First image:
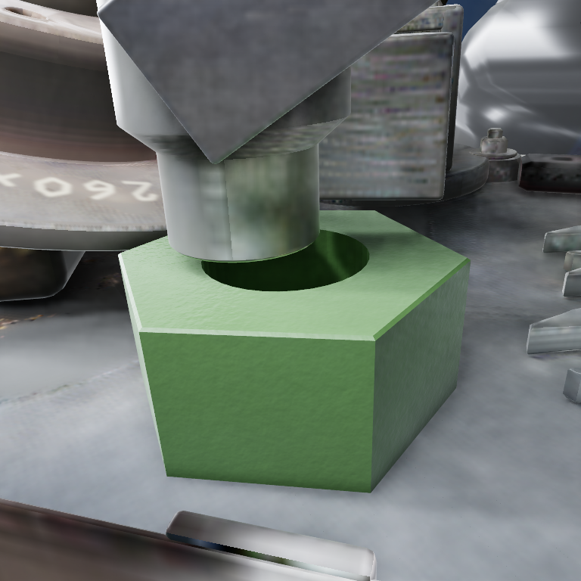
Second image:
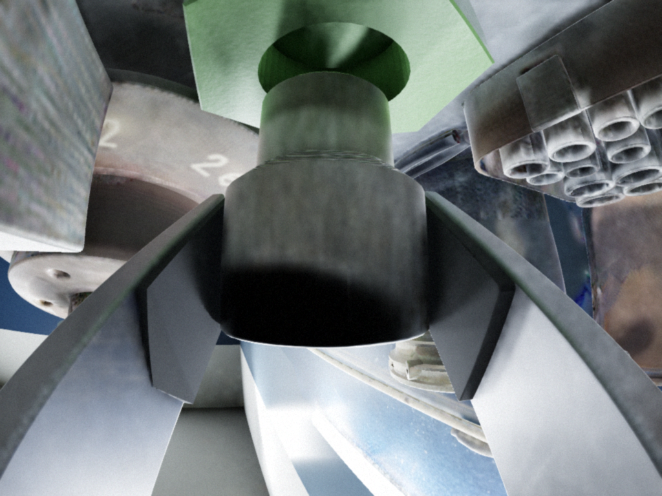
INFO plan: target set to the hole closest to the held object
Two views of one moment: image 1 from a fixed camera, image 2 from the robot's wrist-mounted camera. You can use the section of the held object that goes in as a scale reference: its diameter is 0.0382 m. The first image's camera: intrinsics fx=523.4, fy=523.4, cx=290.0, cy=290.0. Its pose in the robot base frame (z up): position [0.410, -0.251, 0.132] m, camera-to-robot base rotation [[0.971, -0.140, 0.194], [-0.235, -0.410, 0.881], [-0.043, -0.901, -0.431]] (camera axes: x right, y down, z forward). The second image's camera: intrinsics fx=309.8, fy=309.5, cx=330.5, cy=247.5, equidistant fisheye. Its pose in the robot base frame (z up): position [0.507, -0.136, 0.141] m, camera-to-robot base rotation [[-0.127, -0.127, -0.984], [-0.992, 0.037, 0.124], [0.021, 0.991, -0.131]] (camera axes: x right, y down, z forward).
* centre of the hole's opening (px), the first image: (285, 255)
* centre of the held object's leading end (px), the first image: (245, 236)
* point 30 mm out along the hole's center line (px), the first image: (279, 135)
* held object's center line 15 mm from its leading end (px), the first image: (240, 178)
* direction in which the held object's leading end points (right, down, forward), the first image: [0.04, 0.91, 0.41]
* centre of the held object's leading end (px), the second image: (325, 109)
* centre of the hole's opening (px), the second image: (334, 77)
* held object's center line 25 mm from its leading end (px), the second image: (325, 185)
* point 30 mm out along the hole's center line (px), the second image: (337, 172)
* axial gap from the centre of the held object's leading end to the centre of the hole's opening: 4.9 mm
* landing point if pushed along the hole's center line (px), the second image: (325, 96)
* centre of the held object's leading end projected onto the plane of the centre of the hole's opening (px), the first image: (246, 254)
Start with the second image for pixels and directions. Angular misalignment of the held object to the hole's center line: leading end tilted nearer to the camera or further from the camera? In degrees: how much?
0 degrees
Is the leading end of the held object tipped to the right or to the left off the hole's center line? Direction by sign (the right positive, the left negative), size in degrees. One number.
+1
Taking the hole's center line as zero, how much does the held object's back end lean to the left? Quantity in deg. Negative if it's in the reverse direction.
+1
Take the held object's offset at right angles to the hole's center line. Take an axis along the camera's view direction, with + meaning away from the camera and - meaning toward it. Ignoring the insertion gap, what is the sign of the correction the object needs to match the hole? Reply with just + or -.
-
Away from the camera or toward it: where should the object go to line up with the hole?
Toward it
